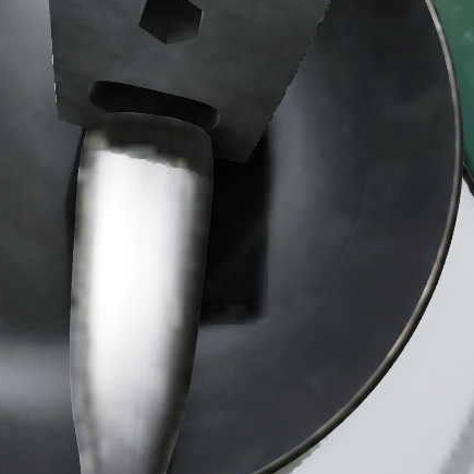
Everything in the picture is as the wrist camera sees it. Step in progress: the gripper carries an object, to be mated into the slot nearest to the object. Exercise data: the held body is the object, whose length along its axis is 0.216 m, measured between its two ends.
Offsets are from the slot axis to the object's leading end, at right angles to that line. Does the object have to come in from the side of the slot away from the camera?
Yes
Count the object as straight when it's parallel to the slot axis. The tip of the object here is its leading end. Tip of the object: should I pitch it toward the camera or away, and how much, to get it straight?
Toward, 6°
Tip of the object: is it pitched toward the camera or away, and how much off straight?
Away, 6°
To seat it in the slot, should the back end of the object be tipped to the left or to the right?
left
